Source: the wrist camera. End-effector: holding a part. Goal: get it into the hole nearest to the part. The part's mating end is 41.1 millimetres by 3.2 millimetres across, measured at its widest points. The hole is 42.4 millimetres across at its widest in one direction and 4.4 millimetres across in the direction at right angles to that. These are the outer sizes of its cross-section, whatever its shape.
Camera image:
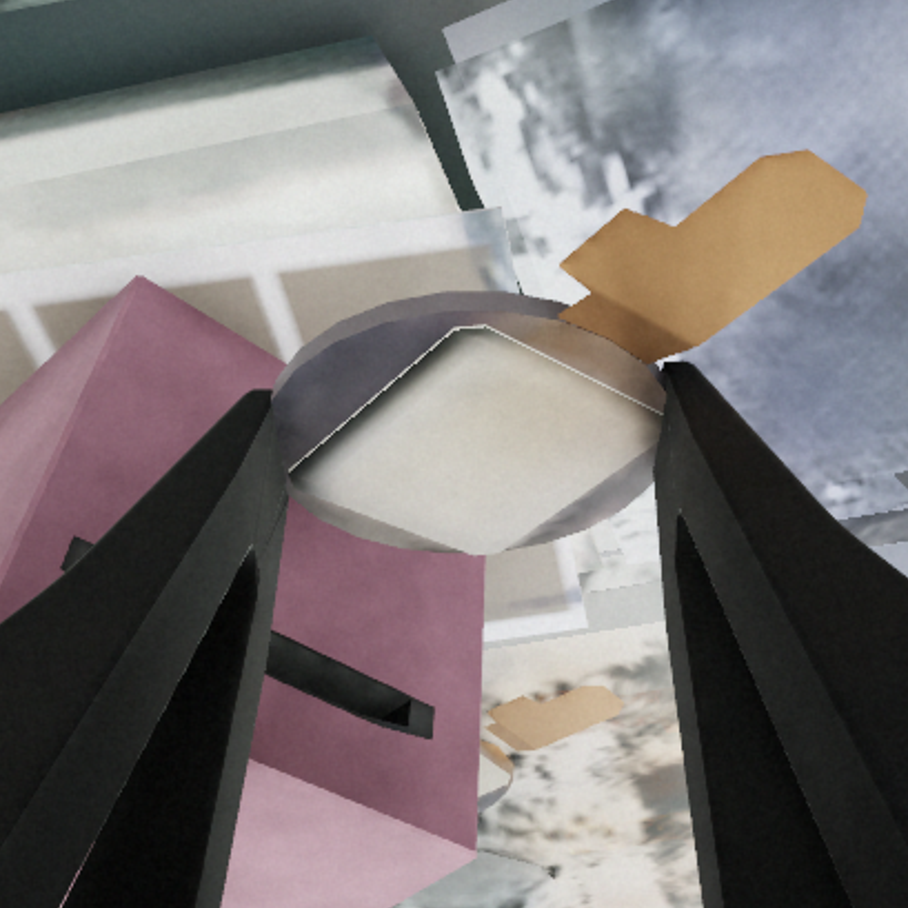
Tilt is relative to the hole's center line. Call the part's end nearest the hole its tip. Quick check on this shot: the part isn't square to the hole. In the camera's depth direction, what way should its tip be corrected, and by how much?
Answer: Toward the camera, 9.8°

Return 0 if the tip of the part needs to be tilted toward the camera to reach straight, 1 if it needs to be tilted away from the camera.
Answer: 0

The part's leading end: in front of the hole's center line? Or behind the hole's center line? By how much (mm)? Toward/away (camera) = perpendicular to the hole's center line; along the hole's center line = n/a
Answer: Behind, 3.9 mm

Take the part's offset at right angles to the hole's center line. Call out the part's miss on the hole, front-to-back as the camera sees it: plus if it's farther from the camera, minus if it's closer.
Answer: +3.9 mm

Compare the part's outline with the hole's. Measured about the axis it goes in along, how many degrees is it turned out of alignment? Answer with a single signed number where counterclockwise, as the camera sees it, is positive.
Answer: +5.2 degrees

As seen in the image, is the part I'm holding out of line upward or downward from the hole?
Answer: upward

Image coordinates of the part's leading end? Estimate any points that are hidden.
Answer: [363, 528]

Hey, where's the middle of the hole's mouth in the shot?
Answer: [265, 650]

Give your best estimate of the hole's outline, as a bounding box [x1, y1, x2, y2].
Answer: [97, 553, 408, 726]

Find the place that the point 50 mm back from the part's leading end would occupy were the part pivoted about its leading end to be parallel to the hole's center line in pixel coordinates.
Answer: [701, 275]

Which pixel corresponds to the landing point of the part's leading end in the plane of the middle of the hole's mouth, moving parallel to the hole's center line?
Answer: [268, 599]
